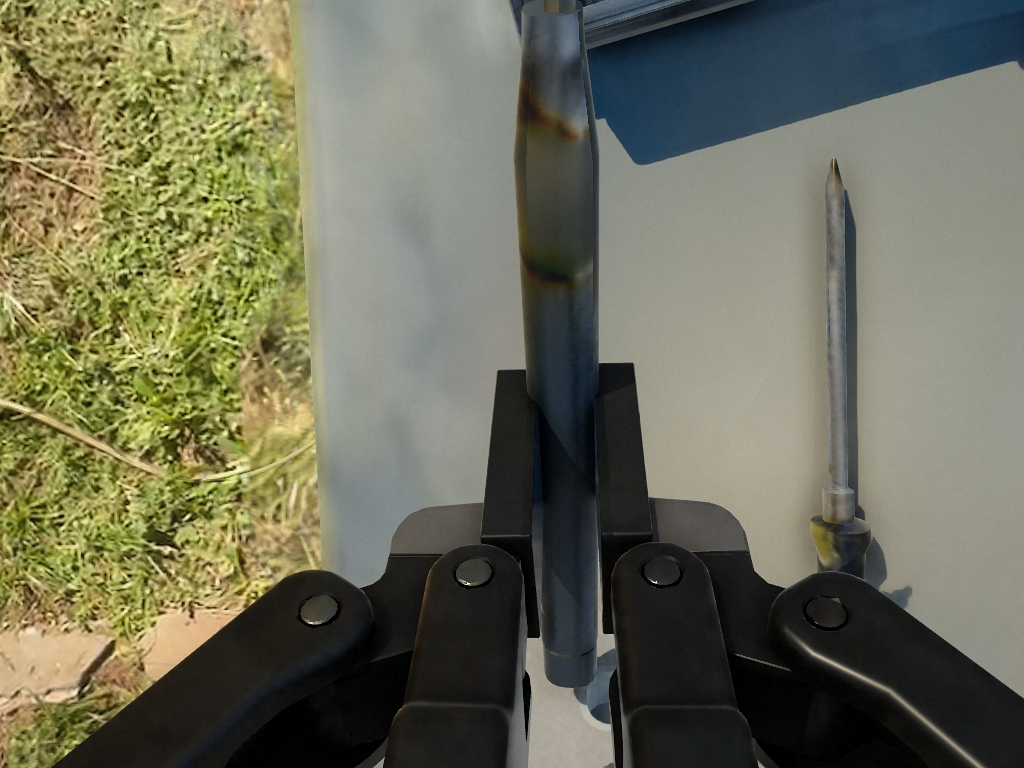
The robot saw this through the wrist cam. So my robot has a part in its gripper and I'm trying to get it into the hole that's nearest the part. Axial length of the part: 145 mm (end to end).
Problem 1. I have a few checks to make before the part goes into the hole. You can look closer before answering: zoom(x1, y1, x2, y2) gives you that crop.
zoom(480, 528, 720, 768)
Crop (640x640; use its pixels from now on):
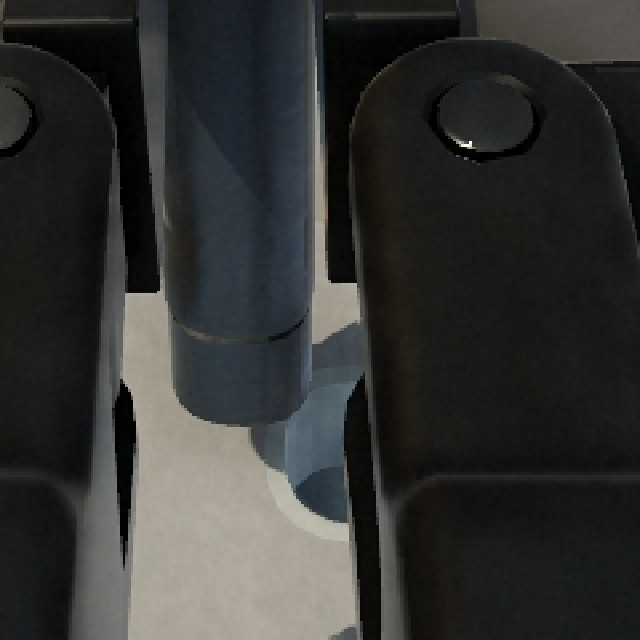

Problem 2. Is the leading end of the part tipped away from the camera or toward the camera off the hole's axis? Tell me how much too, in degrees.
Toward, 2.6°

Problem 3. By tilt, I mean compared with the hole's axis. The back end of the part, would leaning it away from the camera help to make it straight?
No

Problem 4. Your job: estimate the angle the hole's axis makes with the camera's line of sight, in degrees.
30.6°

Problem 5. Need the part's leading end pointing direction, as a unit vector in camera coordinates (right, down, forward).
[0.05, 0.79, 0.61]

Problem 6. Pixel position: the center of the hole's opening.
[363, 452]

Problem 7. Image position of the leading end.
[241, 373]

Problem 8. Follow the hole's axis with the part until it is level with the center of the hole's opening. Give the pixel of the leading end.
[244, 451]
